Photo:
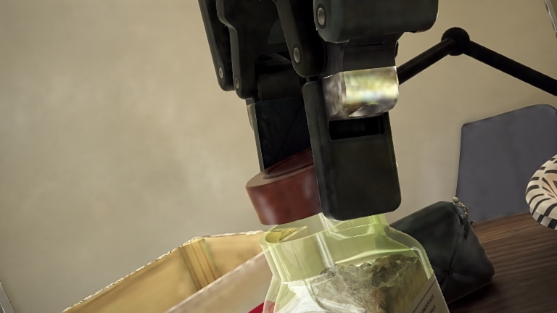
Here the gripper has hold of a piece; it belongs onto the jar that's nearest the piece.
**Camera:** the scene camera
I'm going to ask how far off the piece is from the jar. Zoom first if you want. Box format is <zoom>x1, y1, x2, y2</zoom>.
<zoom>230, 53, 490, 313</zoom>
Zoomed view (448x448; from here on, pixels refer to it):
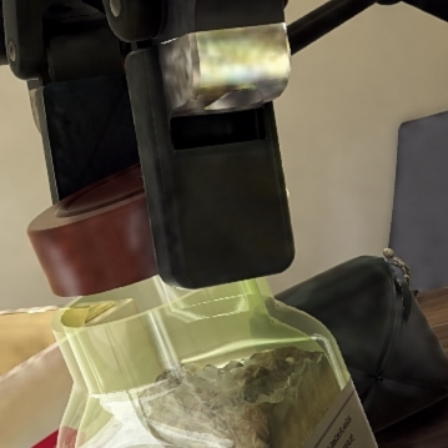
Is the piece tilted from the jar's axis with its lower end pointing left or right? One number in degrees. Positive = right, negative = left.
1
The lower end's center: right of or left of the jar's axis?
Right
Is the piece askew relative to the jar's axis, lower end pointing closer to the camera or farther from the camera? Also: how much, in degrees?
0 deg
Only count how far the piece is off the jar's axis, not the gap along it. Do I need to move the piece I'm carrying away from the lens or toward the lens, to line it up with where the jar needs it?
I need to move it toward the lens.
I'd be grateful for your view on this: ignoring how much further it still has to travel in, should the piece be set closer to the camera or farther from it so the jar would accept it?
closer
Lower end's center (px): (169, 241)
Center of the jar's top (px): (150, 283)
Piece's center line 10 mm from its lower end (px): (147, 190)
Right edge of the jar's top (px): (252, 242)
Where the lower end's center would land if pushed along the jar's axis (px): (180, 268)
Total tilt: 1 deg
